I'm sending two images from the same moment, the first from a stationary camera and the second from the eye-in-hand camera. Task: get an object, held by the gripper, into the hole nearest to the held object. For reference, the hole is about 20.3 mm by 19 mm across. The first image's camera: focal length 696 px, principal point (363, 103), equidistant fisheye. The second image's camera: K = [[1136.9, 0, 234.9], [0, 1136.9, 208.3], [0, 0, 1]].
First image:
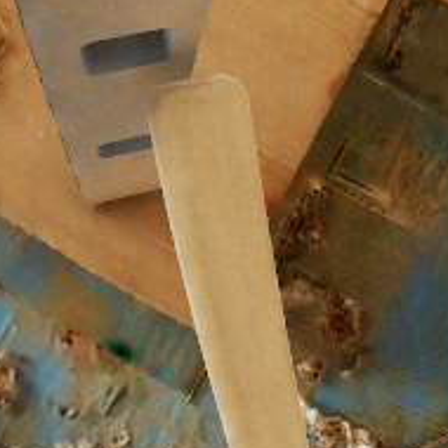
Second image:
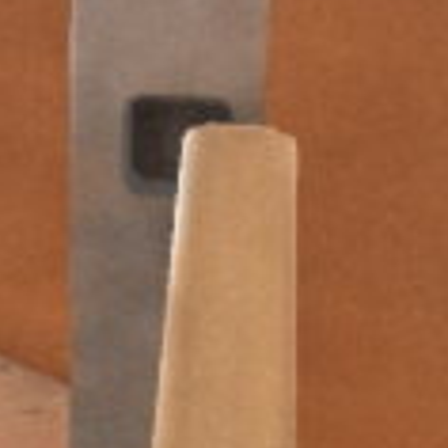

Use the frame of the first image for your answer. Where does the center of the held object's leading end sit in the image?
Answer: (192, 83)
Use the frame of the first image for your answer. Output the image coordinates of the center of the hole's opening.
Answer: (129, 52)
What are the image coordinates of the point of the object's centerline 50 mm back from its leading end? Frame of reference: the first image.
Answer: (233, 298)
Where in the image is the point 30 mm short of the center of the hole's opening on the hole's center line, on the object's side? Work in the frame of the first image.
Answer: (162, 193)
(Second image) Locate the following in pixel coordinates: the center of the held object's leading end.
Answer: (238, 160)
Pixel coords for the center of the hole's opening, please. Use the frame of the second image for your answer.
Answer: (176, 147)
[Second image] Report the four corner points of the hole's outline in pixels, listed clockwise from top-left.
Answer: (122, 93), (233, 97), (229, 199), (121, 195)
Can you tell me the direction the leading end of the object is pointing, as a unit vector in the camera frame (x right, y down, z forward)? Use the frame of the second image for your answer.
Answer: [0.03, -0.65, 0.76]
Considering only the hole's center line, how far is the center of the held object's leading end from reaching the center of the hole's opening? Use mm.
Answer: 9.2 mm
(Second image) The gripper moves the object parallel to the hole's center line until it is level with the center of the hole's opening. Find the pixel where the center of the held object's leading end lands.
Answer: (238, 151)
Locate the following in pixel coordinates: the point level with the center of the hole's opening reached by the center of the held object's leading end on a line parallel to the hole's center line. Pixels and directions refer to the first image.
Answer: (182, 43)
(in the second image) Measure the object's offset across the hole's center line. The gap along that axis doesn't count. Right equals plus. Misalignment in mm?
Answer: 11.5 mm
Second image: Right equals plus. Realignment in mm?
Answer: -11.5 mm
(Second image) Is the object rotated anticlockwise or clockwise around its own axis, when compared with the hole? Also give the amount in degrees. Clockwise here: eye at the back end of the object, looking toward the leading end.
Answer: Clockwise, 3.2 degrees
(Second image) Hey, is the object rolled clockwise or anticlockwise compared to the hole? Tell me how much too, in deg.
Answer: Clockwise, 3.2 degrees
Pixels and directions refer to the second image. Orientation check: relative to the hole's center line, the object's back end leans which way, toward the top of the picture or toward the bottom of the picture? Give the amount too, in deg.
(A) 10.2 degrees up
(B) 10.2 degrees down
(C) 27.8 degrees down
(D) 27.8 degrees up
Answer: C
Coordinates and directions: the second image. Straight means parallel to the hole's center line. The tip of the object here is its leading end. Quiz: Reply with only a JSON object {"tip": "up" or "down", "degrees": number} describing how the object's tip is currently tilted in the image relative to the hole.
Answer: {"tip": "up", "degrees": 27.8}
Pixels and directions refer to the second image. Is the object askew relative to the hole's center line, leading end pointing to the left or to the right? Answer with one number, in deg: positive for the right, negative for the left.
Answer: 1.1
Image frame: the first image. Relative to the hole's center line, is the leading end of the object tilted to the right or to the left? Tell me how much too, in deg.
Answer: Right, 3.5 degrees
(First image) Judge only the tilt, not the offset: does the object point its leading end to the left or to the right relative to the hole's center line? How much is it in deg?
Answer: Right, 3.5 degrees
